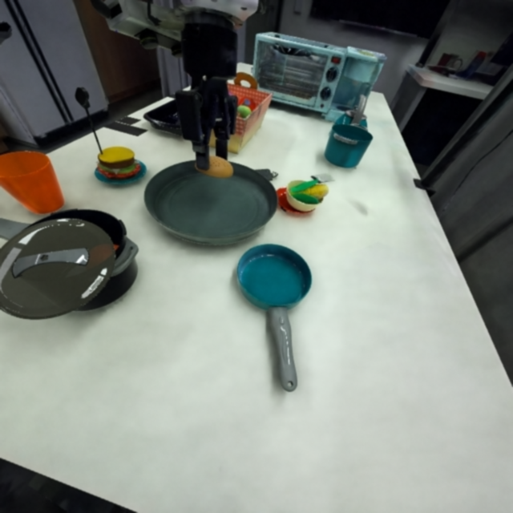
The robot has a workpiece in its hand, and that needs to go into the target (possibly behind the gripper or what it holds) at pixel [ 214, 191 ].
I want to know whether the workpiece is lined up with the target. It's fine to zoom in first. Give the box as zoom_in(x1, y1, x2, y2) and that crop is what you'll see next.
zoom_in(50, 90, 300, 340)
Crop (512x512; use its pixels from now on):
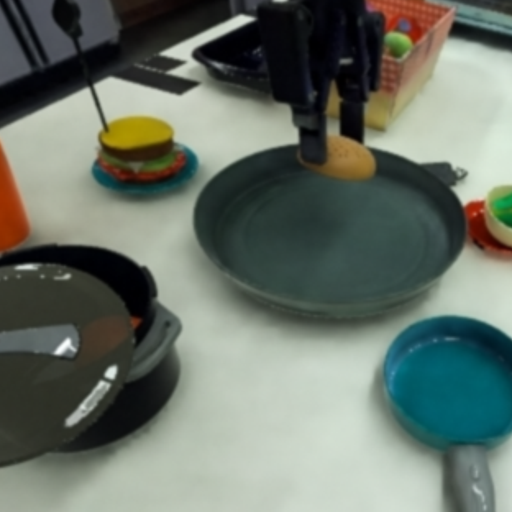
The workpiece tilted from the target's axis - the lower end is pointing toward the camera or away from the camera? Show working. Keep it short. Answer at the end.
If it were straight, the workpiece would be seen about 61° from end-on
It's seen about 72° from end-on
Its upper end leans 72 - 61 = 11° away from the camera, so its lower end points toward the camera
Final answer: Toward
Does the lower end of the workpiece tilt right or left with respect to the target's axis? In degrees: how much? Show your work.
Lower end at (336, 165)
20 mm back along its center line: (340, 141)
If it were straight, that would be at (336, 142)
The difference has a component of 4.3 px right
At about 1.21 px/mm, that's 4.3 / 1.21 = 3.6 mm
Its upper end leans asin(3.6 / 20) = 10° that way, so its lower end points left
Final answer: 10° left
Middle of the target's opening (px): (337, 207)
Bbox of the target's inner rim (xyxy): [197, 143, 465, 300]
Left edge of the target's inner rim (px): (197, 203)
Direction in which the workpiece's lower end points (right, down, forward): [-0.27, 0.77, 0.58]
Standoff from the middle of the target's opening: 41.6 mm
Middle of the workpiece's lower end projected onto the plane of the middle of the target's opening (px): (337, 206)
